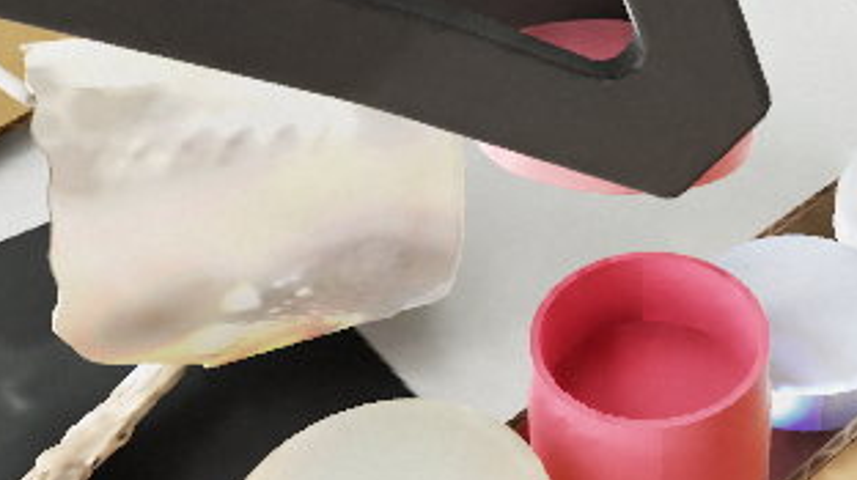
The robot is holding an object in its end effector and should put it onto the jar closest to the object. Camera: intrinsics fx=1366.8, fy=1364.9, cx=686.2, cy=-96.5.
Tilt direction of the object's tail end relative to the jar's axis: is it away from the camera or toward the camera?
away

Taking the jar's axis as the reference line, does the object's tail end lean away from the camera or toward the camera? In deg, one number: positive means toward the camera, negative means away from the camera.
-14.7

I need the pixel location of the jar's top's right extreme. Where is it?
x=770, y=330

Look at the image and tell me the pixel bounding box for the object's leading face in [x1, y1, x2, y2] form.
[476, 89, 752, 195]

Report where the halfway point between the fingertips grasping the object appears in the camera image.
x=689, y=96

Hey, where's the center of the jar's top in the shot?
x=650, y=332

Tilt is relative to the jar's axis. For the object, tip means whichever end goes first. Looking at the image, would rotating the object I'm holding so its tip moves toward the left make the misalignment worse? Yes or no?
Yes

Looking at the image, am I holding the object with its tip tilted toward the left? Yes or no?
Yes

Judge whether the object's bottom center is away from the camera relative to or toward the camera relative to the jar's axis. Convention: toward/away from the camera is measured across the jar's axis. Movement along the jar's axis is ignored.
away

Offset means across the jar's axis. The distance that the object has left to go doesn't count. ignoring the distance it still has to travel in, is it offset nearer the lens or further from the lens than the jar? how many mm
further from the lens, 16.1 mm

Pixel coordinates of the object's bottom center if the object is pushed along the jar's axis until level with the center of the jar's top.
x=616, y=229

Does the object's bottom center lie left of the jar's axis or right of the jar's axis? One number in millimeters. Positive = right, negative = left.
-3.6

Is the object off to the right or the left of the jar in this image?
The left

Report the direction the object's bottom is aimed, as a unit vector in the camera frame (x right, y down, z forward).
[-0.07, 0.98, 0.21]

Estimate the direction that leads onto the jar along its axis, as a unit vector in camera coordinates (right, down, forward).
[-0.01, 0.89, 0.45]

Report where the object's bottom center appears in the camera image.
x=614, y=137

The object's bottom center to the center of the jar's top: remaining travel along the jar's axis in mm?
13.1 mm
